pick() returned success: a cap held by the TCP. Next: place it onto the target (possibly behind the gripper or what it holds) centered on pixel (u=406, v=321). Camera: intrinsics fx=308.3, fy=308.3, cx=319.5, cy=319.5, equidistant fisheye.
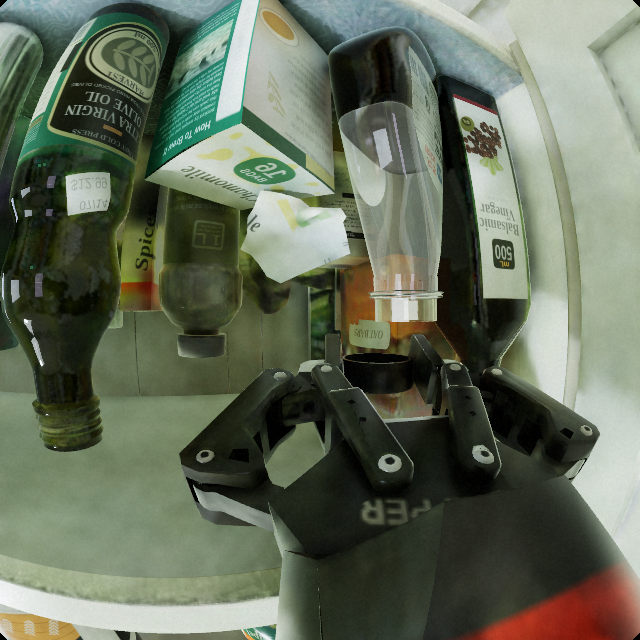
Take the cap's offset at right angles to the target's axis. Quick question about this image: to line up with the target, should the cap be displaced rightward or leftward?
It should be displaced rightward.
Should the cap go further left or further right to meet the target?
right
